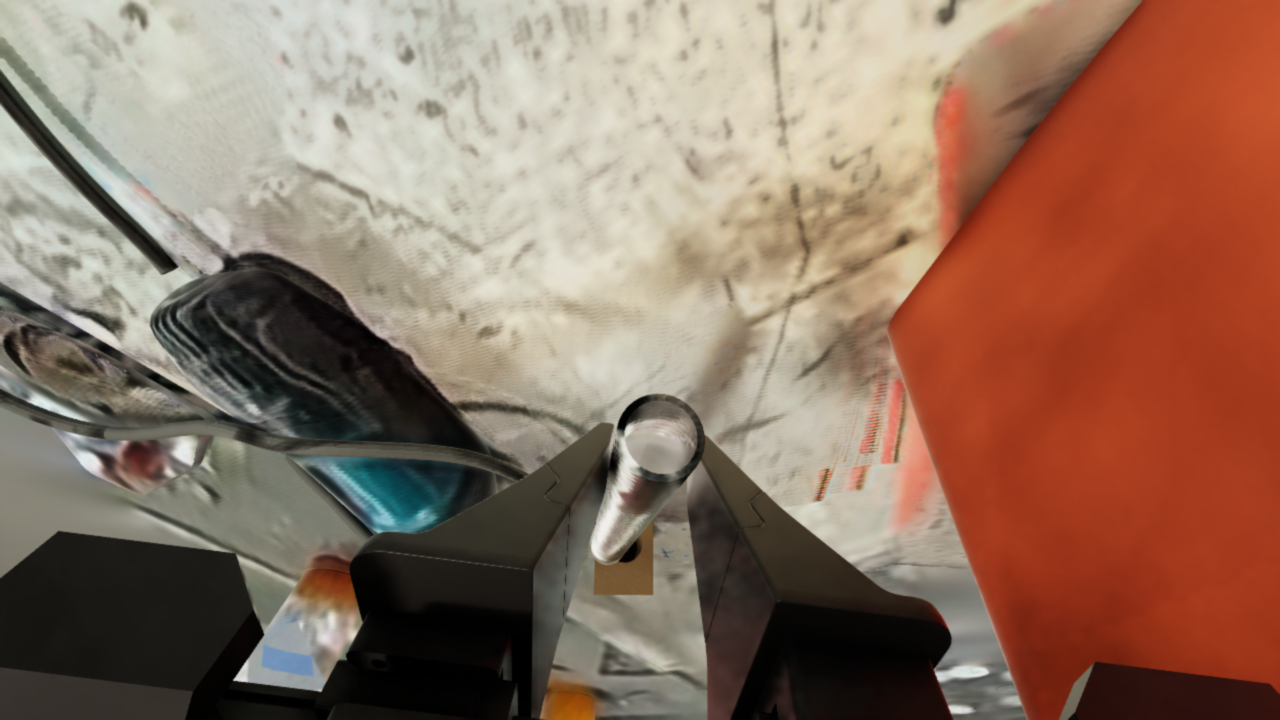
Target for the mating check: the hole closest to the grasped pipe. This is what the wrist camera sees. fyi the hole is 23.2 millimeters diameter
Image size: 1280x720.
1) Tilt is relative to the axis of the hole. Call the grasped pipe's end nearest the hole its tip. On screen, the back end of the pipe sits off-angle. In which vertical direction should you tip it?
Down
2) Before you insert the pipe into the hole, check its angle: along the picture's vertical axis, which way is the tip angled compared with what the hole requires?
Down
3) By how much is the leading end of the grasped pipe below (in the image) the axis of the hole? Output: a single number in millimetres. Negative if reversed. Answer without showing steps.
+2.7
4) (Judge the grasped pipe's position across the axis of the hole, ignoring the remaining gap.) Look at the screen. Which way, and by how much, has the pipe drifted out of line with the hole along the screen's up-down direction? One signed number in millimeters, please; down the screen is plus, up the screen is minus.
+2.7 mm
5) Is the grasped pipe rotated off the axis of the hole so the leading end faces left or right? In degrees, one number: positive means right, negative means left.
-1
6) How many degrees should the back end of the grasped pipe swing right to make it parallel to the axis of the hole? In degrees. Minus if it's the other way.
-1
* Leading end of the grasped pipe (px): (607, 546)
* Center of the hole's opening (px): (625, 544)
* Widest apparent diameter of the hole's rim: 36 px
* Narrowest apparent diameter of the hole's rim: 34 px
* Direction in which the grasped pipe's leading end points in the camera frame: [-0.10, 0.41, 0.90]
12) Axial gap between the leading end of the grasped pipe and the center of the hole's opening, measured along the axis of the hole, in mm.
Can't tell exactly from nearly end-on: probably 0 to 31 mm. A side view would settle it.
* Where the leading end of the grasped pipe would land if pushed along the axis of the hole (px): (607, 548)
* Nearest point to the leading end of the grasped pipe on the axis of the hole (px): (626, 542)
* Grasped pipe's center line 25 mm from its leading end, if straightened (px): (609, 544)
